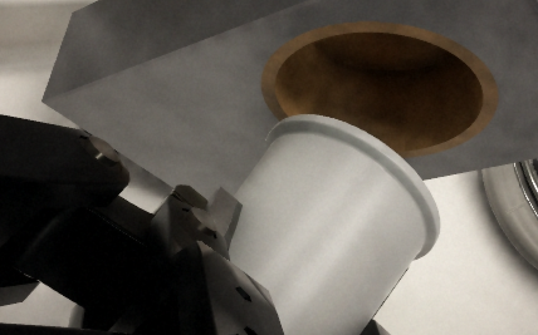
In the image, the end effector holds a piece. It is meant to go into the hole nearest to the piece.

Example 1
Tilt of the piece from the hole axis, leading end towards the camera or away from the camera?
away
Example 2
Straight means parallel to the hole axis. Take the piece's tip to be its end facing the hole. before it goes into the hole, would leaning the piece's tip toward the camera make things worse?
no
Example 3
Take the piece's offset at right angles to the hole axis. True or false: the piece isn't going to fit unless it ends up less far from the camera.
True
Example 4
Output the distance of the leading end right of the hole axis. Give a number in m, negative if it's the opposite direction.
-0.004
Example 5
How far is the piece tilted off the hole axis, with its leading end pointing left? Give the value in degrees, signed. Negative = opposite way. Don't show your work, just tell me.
-25
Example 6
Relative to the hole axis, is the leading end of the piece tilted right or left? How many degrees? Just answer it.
25° right
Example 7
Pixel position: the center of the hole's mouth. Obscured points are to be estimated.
[376, 98]
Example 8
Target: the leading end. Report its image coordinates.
[351, 187]
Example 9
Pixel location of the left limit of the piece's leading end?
[269, 146]
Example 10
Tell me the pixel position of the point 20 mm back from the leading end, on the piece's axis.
[306, 250]
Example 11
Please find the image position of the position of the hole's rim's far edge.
[370, 150]
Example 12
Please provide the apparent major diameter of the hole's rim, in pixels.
209
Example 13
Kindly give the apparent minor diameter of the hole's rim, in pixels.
118
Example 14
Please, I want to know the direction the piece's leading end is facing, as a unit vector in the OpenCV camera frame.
[0.54, -0.69, 0.48]
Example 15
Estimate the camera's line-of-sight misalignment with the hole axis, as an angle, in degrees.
56
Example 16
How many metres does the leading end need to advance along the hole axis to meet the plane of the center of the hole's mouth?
0.017 m
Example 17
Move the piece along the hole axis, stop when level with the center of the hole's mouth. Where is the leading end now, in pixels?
[358, 126]
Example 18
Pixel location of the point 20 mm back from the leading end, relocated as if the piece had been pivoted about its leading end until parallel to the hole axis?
[342, 266]
